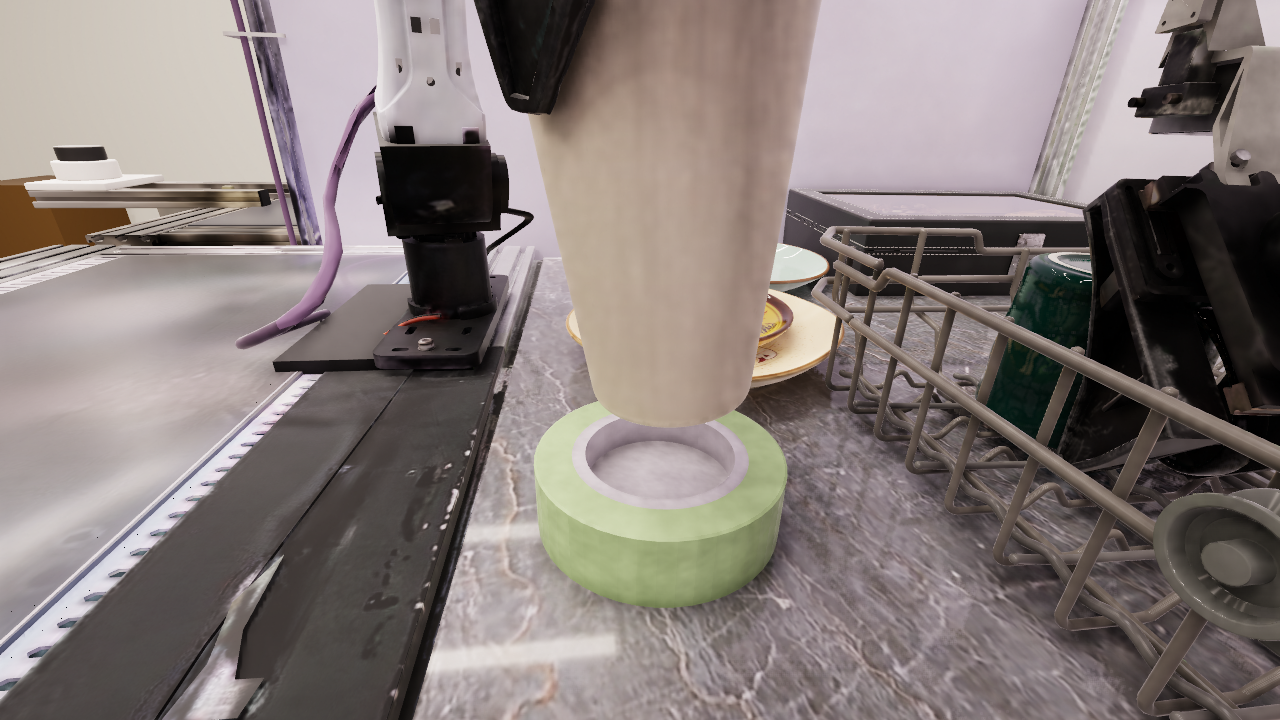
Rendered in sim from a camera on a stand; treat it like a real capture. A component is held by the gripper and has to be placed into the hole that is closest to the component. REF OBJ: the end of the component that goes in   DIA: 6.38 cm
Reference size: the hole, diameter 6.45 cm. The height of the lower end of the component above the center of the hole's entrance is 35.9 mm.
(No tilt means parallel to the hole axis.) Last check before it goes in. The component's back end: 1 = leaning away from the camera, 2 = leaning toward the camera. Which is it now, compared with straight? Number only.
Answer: 2

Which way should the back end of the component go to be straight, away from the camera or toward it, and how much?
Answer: Away from the camera, 4 degrees.

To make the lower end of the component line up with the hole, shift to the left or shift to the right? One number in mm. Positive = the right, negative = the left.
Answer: -3.3

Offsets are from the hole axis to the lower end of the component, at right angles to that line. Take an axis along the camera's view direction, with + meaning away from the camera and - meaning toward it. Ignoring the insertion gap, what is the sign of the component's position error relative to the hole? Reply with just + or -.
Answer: -

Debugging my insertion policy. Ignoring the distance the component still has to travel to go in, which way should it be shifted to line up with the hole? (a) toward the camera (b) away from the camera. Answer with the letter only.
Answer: b

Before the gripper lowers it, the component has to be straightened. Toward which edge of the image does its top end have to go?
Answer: Right

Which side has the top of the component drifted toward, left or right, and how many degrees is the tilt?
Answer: Left, 4°

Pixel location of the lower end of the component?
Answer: (671, 385)

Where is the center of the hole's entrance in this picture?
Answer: (660, 450)

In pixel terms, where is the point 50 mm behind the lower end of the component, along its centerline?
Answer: (667, 262)

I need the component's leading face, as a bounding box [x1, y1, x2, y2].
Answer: [595, 350, 748, 430]

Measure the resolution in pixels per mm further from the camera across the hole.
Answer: 1.3

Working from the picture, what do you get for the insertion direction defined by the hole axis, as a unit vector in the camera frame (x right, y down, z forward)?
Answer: [-0.02, 0.91, 0.41]

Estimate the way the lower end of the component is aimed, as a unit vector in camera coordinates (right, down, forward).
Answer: [0.05, 0.88, 0.48]

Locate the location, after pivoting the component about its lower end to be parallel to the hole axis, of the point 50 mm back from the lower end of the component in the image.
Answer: (677, 259)

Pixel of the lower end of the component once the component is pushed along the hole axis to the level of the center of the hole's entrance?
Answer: (667, 461)
